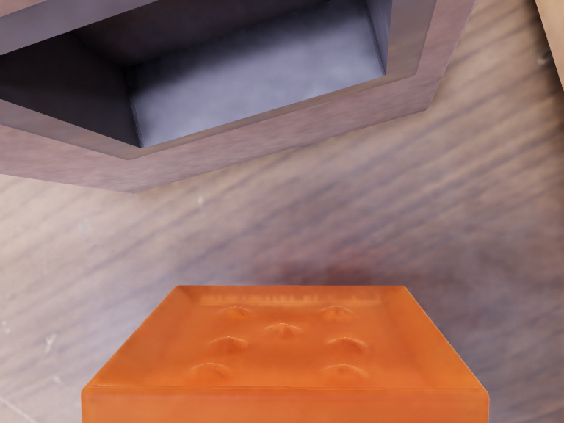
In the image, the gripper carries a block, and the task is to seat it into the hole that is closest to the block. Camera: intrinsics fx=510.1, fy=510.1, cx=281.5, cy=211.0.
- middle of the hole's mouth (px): (222, 76)
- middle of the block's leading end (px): (286, 322)
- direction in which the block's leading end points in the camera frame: [-0.01, -0.99, -0.12]

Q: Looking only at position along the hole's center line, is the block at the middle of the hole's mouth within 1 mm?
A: no
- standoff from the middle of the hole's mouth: 41.9 mm
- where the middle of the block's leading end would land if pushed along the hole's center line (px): (231, 100)
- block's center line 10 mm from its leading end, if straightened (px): (300, 377)

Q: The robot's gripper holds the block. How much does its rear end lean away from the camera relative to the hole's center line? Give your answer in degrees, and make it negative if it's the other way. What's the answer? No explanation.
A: +12

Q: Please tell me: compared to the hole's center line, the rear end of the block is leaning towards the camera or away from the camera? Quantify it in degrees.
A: 12° away

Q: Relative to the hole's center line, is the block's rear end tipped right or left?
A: left

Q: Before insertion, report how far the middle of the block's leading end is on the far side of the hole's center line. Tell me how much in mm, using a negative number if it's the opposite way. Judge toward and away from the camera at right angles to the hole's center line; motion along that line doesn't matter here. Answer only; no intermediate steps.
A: +13.1

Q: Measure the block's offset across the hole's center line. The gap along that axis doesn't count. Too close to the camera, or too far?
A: Too far.

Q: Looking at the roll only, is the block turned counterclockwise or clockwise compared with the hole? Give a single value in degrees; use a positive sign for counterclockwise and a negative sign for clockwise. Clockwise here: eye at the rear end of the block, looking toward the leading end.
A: -7

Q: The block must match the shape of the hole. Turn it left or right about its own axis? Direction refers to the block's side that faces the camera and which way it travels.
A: left
